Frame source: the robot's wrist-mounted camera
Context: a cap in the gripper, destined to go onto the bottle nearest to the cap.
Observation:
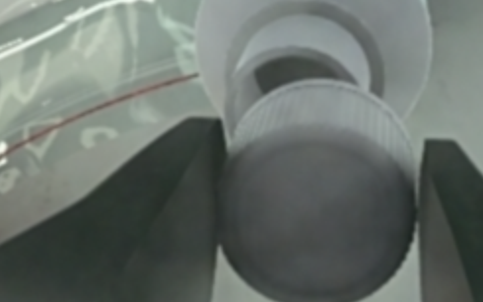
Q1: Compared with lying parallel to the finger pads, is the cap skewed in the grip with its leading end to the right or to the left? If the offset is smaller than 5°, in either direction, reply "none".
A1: none

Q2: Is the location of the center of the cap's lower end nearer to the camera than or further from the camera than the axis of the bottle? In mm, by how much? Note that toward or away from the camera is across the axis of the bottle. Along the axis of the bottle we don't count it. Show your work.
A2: Leading end at (321,169), bottle at (294,114)
Gap along the axis ≈ 12.4 mm
Pushed straight on, it lands at (326,138)
Its miss has a component of 16.5 px further from the camera
Scale that way ≈ 5.84 px/mm
Offset = 16.5 / 5.84 = 2.8 mm
Answer: further, 2.8 mm

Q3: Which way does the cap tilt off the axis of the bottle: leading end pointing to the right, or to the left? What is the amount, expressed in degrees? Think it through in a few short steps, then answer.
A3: Leading end at (321,169)
20 mm back along its center line: (314,221)
If it were straight, that would be at (311,228)
The difference has a component of 1.3 px to the right
At about 7.54 px/mm, that's 1.3 / 7.54 = 0.2 mm
Its tail end leans asin(0.2 / 20) = 1° that way, so its leading end points to the left
Answer: left, 1°

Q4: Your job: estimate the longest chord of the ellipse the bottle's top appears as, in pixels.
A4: 144 px

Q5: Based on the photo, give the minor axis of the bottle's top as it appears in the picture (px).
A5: 133 px

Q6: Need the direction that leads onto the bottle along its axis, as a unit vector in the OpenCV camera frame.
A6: [0.06, -0.37, 0.93]

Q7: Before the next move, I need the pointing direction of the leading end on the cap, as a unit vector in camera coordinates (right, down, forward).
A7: [0.04, -0.32, 0.95]

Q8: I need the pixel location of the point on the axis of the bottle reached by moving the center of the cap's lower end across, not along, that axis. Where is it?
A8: (286,144)
